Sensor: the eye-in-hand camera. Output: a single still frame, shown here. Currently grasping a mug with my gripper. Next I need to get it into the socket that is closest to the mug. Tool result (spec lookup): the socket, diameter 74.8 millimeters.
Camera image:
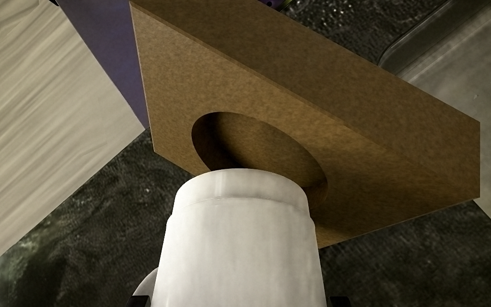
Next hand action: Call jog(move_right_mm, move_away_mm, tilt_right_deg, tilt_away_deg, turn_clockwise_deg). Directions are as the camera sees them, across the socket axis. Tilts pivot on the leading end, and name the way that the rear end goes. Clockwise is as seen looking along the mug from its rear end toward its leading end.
jog(-2.9, -11.2, -25, 10, 0)
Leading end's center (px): (241, 203)
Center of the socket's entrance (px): (254, 168)
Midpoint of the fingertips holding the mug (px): (239, 296)
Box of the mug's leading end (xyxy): [176, 166, 306, 228]
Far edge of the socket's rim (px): (240, 193)
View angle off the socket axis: 61°
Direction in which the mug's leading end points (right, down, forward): [0.01, -0.79, 0.61]
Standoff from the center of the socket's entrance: 15.3 mm
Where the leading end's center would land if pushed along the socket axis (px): (254, 179)
